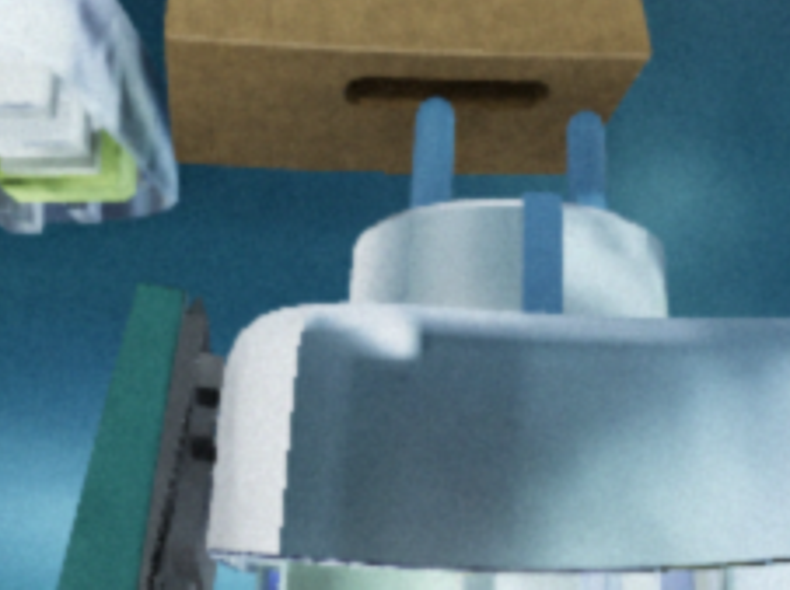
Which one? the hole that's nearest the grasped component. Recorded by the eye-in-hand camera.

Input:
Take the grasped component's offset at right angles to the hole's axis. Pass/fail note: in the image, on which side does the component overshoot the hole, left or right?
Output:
Right
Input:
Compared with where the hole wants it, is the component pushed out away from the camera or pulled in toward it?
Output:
Pulled in
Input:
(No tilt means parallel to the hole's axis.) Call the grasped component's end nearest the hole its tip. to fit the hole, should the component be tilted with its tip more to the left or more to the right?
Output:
left
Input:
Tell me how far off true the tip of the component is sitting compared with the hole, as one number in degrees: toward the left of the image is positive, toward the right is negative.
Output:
-6.1°
